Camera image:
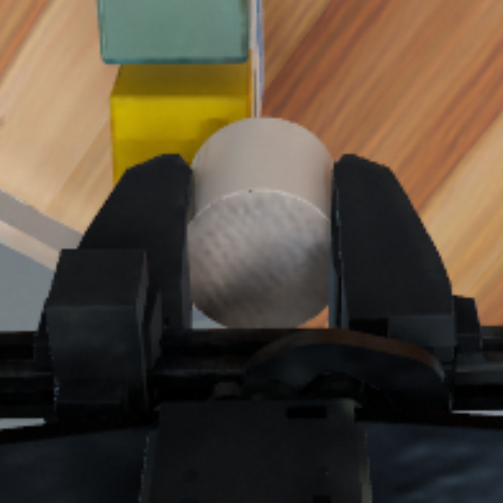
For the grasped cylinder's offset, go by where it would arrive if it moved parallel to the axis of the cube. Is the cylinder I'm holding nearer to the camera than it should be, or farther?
It's nearer than it should be.

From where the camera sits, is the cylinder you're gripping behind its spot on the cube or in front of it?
In front

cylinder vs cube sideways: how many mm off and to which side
16.6 mm, right

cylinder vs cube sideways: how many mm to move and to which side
16.6 mm, left
